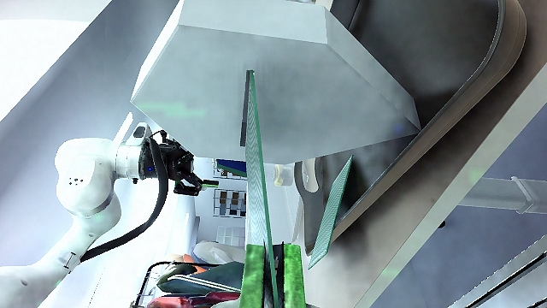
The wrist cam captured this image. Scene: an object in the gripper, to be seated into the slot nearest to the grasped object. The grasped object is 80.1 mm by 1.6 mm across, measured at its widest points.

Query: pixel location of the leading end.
(248,116)
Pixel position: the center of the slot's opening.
(245,114)
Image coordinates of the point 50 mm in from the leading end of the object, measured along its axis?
(254,184)
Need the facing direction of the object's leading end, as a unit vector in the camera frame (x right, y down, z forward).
[-0.11, -0.83, 0.54]
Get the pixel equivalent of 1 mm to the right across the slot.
1.5
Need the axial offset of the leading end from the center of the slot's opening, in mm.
6.7 mm
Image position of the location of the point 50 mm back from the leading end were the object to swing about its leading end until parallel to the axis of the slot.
(242,186)
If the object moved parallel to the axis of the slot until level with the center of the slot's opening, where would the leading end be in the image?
(249,108)
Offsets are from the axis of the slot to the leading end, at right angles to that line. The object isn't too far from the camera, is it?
No, it isn't.
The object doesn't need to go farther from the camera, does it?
Yes, it does.
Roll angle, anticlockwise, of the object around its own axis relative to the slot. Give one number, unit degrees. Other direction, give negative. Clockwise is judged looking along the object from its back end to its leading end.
1
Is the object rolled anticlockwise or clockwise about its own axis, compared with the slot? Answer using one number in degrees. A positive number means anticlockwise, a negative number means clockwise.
1
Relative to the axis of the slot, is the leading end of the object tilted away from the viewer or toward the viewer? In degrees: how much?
away, 3 degrees
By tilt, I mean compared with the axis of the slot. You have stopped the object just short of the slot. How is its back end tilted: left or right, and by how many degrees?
Right, 7°
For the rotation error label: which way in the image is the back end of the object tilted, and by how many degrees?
Right, 7°
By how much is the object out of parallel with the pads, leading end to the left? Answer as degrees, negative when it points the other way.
10
